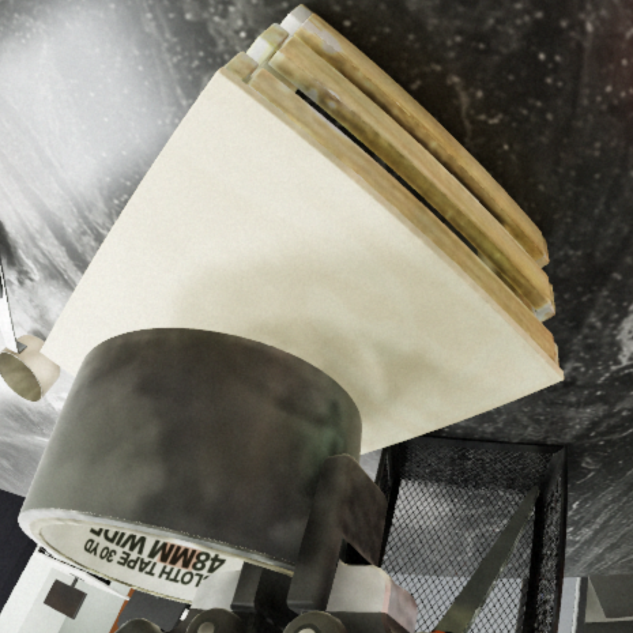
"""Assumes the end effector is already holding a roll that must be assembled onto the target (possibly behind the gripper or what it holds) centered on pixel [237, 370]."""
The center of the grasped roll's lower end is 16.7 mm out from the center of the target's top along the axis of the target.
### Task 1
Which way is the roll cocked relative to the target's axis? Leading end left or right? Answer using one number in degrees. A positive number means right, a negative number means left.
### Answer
-9
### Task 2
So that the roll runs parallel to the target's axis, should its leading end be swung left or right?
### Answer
Right
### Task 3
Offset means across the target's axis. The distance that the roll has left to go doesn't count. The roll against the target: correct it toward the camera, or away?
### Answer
toward the camera
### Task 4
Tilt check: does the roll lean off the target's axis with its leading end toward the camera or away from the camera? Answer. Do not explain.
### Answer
Away
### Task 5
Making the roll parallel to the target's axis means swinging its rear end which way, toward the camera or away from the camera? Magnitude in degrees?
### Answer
Away, 3°
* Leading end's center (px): (216, 420)
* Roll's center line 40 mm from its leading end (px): (185, 545)
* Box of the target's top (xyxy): [38, 64, 565, 488]
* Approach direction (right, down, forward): [0.32, -0.67, 0.67]
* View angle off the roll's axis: 61°
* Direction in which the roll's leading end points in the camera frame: [0.16, -0.69, 0.70]
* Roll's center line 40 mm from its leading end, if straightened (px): (162, 539)
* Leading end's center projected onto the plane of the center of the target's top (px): (235, 378)
